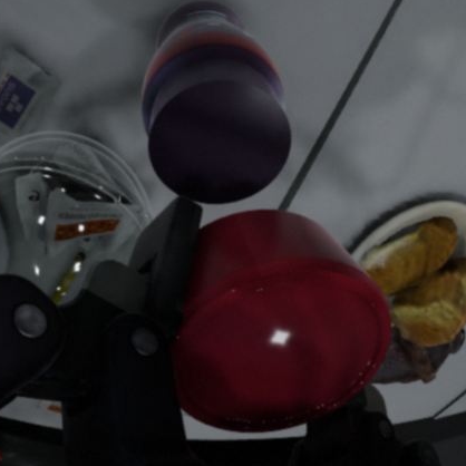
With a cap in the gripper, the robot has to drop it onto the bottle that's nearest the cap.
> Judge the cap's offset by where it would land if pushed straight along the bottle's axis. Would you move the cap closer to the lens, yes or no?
Yes

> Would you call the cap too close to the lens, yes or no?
No

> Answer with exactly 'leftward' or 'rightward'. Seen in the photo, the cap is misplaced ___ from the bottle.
rightward

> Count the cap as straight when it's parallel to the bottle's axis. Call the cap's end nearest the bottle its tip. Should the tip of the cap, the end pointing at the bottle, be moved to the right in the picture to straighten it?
Yes

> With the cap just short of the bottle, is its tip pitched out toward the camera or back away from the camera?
Back away from the camera

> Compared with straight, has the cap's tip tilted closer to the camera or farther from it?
Farther from the camera.

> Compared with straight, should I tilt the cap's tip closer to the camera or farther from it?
Closer to the camera.
